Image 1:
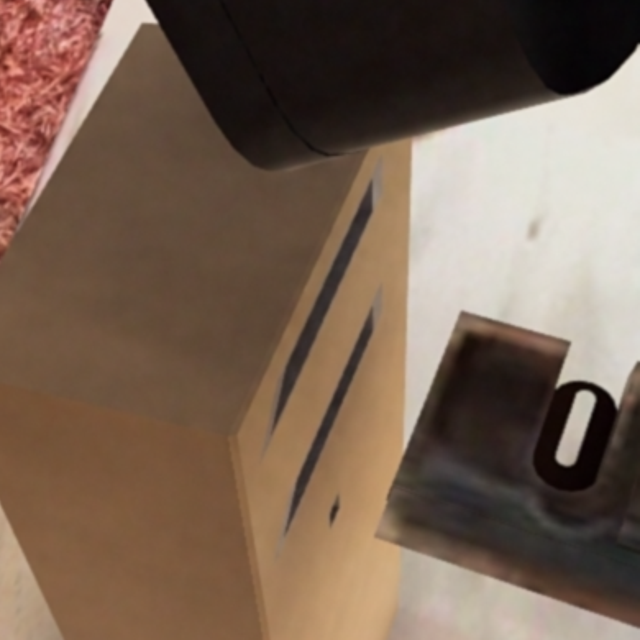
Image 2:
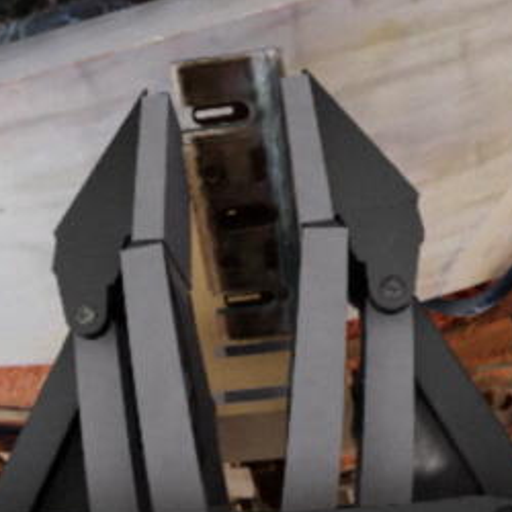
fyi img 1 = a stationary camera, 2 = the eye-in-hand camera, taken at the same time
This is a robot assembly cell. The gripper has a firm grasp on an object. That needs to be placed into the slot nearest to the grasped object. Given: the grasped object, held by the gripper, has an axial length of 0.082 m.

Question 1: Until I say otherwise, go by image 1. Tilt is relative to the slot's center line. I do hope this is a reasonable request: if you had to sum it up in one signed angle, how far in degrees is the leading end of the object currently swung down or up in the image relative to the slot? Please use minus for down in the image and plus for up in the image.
+6°
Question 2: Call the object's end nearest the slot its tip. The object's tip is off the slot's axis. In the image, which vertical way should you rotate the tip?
Down
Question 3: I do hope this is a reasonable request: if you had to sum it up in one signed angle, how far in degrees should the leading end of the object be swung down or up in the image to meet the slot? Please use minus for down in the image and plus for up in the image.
-6°
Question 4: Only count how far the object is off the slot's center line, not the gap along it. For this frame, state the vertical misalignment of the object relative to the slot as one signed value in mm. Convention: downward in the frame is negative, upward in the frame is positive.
+2 mm
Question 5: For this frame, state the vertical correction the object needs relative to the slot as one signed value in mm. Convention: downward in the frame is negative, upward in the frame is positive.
-2 mm
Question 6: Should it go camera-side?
No.
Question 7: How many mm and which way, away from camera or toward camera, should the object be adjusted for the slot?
2 mm away from the camera.
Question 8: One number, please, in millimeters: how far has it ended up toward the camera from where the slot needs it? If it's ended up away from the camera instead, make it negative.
+2 mm
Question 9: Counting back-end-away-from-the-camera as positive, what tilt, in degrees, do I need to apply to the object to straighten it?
-8 degrees
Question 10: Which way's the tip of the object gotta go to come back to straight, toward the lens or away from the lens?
Away
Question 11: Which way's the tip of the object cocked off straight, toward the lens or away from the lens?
Toward
